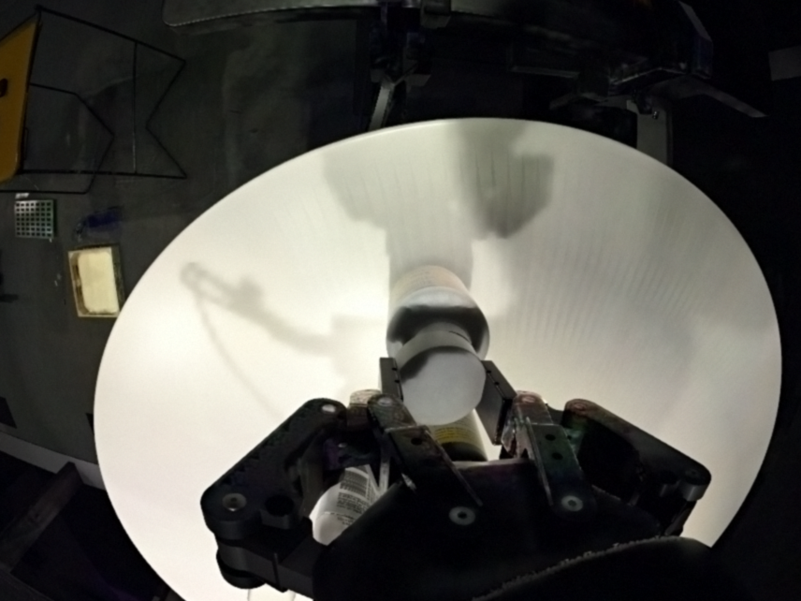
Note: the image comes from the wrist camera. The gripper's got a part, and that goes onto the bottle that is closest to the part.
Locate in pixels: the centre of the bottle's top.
(443, 361)
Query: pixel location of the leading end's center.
(435, 371)
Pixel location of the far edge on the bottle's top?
(449, 388)
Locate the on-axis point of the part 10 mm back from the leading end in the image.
(439, 382)
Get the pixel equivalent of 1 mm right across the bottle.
2.1
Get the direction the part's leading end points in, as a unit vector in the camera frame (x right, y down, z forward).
[-0.03, -0.33, 0.94]
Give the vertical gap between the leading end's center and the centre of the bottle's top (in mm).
11.9 mm
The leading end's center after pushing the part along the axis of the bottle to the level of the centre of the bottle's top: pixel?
(433, 359)
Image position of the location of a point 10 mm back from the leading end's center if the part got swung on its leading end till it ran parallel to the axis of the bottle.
(437, 381)
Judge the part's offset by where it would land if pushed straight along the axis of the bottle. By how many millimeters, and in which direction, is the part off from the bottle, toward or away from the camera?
2.1 mm toward the camera
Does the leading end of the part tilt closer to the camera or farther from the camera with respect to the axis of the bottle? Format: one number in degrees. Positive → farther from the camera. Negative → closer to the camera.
-4
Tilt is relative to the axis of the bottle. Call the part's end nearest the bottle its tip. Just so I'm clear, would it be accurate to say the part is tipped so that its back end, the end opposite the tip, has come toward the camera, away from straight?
No
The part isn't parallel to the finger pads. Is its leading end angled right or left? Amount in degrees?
left, 1°
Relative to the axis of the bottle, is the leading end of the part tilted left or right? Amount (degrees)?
left, 4°
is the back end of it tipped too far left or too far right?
right
